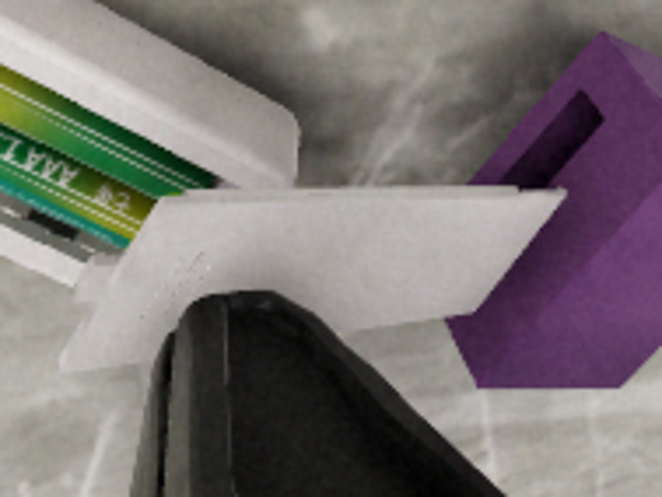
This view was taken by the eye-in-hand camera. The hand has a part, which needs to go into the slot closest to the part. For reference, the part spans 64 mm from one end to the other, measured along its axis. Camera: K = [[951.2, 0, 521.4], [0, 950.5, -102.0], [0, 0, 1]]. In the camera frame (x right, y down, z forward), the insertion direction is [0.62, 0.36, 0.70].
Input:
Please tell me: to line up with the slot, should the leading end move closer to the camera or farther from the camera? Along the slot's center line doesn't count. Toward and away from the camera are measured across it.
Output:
farther

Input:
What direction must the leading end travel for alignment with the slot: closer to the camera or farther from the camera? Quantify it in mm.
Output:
farther, 2.8 mm

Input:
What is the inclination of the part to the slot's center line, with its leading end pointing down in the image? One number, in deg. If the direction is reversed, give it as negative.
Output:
-9

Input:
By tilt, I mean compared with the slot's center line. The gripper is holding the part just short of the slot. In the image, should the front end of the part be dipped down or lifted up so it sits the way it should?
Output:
down
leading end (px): (521, 250)
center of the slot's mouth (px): (533, 170)
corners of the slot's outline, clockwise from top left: (581, 87), (605, 119), (485, 254), (465, 218)
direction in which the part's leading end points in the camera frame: [0.65, 0.21, 0.73]
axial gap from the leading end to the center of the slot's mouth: 2.7 mm
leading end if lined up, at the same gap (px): (522, 167)
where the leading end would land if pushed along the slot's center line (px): (533, 252)
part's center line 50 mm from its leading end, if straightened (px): (229, 203)
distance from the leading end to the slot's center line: 11.6 mm
